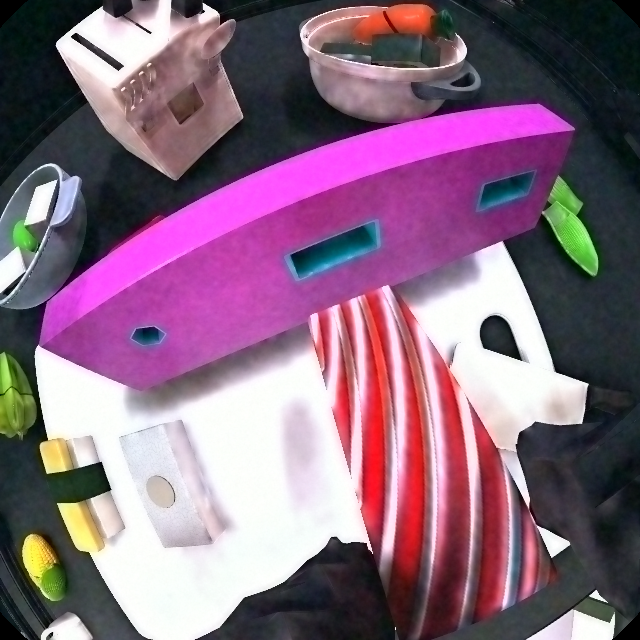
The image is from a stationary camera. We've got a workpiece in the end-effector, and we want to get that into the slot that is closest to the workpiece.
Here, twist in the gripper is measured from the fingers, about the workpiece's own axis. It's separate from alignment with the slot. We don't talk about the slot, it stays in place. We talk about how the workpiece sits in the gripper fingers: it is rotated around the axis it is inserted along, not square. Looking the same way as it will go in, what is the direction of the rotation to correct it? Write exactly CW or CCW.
CCW
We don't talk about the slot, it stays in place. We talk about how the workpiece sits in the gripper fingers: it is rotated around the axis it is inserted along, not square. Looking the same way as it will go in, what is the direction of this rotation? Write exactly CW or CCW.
CW
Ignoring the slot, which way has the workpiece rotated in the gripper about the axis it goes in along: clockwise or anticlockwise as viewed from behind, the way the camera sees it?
clockwise
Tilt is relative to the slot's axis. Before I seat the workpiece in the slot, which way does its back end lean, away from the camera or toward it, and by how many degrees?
Toward the camera, by 22 degrees.
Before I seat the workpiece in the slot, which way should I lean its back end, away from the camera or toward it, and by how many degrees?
Away from the camera, by 22 degrees.
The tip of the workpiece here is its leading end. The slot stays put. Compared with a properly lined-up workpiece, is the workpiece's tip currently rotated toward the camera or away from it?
The tip is rotated 22° away from the camera.
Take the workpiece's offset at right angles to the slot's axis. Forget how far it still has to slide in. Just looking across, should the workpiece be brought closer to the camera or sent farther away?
closer
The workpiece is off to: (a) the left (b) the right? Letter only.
a
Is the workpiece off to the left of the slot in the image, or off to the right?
It's off to the left.
